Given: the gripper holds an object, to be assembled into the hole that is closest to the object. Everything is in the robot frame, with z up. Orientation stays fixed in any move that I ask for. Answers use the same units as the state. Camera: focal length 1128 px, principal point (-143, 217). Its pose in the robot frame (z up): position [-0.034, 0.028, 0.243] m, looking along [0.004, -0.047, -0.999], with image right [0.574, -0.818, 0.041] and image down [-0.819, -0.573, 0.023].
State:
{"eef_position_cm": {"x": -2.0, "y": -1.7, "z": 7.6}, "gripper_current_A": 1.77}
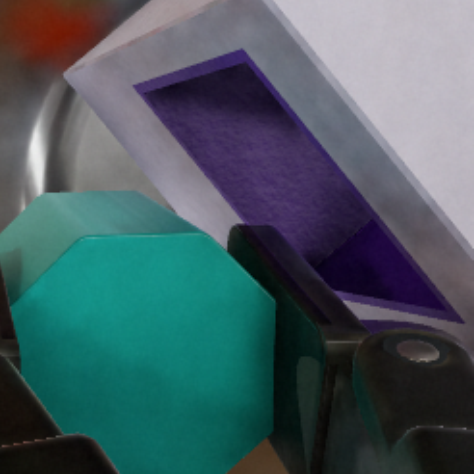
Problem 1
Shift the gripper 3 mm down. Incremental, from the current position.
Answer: {"x": 0.0, "y": 0.0, "z": -0.3}

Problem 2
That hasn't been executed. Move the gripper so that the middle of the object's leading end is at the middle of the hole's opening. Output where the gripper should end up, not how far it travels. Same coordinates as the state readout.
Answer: {"x": -0.7, "y": -2.1, "z": 7.6}
